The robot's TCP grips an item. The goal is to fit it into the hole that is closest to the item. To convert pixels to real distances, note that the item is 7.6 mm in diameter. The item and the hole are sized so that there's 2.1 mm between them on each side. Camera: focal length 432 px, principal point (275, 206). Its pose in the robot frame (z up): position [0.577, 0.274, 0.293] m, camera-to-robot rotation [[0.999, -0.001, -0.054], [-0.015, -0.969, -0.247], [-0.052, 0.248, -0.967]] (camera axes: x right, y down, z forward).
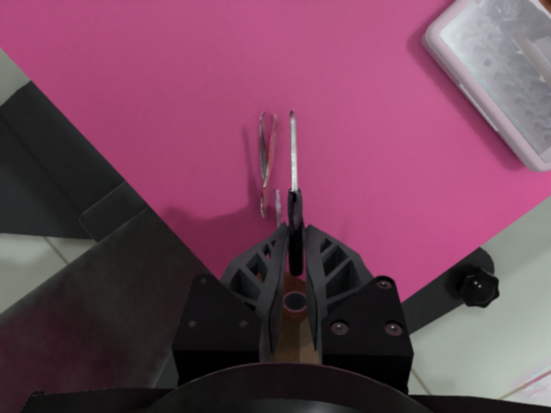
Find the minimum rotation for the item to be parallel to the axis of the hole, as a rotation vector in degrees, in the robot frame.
[5, 0, -1]

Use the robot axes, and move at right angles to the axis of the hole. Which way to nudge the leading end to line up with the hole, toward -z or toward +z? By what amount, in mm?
-z, 1.5 mm

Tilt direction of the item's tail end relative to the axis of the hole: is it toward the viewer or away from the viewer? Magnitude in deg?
away, 5°

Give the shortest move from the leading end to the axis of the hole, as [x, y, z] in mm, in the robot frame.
[-0.7, 0.6, -1.5]

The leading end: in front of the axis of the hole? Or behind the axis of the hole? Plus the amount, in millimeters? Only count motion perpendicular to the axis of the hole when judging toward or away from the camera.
in front, 1.6 mm
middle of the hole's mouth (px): (295, 301)
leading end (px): (296, 272)
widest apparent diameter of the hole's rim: 22 px
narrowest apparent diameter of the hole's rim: 17 px
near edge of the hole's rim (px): (295, 310)
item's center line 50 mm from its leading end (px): (294, 184)
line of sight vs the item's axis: 50°
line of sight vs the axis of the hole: 41°
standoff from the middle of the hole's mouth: 23.2 mm
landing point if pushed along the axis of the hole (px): (296, 303)
